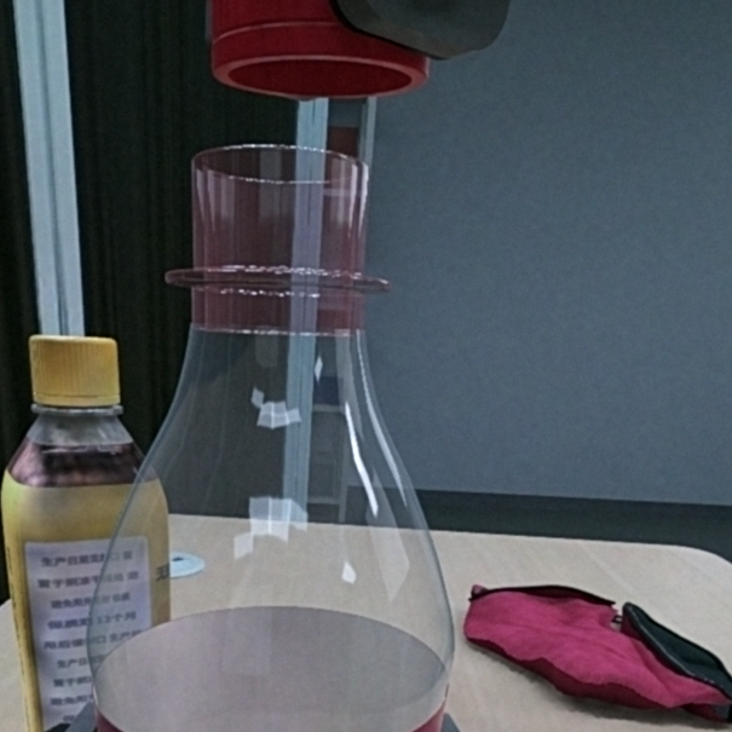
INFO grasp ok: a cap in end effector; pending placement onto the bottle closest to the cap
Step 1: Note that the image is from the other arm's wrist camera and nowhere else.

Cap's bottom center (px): (319, 79)
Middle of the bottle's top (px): (281, 164)
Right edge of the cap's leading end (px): (426, 83)
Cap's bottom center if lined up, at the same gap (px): (284, 70)
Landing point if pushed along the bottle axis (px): (315, 171)
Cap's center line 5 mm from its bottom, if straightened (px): (322, 34)

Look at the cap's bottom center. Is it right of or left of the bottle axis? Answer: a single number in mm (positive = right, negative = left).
5

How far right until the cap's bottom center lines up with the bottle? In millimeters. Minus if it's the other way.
-5

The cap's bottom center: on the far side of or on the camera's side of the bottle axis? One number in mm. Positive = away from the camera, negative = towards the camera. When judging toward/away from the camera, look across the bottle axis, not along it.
3

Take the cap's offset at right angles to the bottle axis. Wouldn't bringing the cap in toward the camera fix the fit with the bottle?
Yes

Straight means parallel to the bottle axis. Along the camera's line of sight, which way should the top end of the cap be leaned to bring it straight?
Away from the camera

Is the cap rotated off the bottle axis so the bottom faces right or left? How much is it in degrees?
1 degree right
